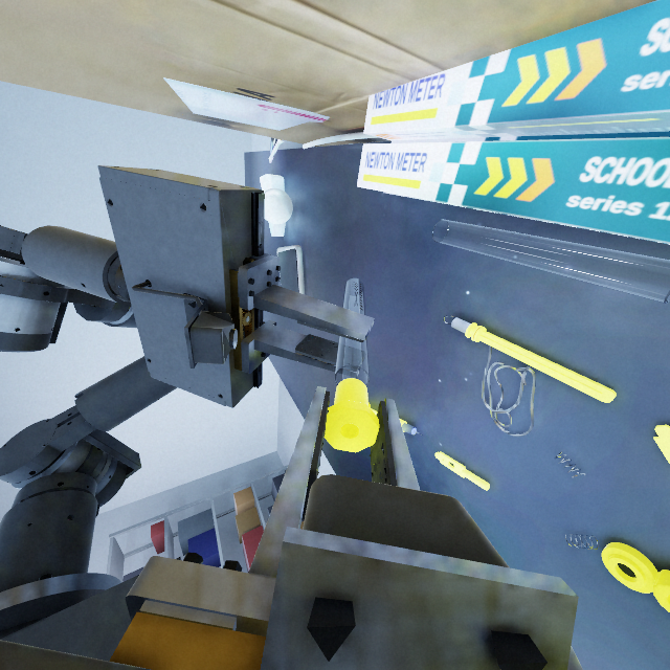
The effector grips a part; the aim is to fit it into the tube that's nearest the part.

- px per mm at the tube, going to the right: 1.8
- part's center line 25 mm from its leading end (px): (350, 425)
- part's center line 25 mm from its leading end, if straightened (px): (350, 430)
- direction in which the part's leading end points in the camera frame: [0.08, -0.40, 0.91]
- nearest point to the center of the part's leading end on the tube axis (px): (351, 391)
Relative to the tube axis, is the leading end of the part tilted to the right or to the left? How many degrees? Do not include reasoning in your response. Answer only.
right, 1°
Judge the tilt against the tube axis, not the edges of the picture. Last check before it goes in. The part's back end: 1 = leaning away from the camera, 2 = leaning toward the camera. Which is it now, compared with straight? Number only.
2
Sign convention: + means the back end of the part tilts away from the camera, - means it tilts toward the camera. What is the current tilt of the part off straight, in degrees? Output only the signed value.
-6
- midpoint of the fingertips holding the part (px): (350, 416)
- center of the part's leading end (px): (351, 391)
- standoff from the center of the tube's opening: 9 mm
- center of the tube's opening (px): (351, 379)
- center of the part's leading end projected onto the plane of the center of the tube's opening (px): (352, 379)
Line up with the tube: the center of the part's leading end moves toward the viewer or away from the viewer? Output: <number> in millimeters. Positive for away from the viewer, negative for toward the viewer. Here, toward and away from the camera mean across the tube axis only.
0
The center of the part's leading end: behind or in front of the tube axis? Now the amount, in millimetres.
0 mm
